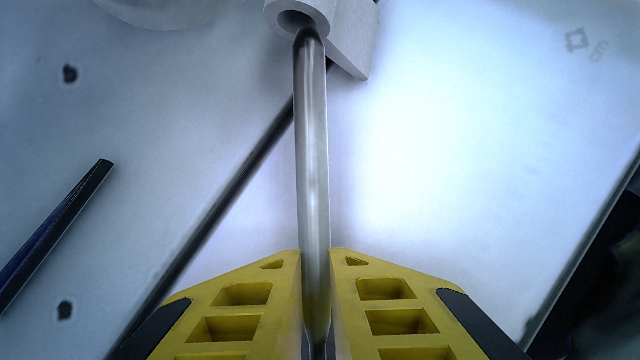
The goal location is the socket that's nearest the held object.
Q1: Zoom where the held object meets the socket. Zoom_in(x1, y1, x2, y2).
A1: zoom_in(210, 0, 370, 160)
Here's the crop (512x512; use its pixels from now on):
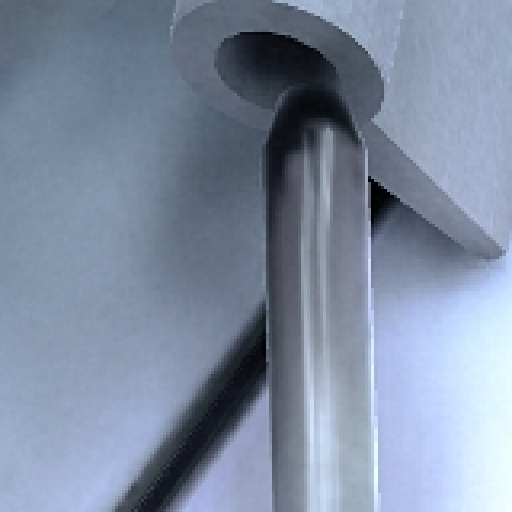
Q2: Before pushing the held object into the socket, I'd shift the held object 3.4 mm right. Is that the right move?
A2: Not yet. That move goes the wrong way. Tilt the held object's back end 13.6° left and 6.7° towards the camera, pivoting on its leading end. Shift the held object 3.4 mm left. Then guide it straight in.
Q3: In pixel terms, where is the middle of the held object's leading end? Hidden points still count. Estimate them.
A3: (312, 98)
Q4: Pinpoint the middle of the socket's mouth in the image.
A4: (277, 75)
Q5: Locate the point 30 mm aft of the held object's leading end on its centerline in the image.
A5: (323, 433)
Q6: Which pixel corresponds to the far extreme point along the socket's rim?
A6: (271, 110)
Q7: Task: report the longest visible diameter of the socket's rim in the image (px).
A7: 134 px
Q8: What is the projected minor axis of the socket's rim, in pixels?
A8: 76 px
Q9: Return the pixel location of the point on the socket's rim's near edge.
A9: (285, 34)
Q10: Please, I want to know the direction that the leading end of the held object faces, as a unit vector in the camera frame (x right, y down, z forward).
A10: [-0.03, -1.00, -0.02]
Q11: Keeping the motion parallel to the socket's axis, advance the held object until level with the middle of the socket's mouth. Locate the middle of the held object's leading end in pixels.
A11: (315, 82)
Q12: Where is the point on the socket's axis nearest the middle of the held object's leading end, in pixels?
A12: (274, 90)
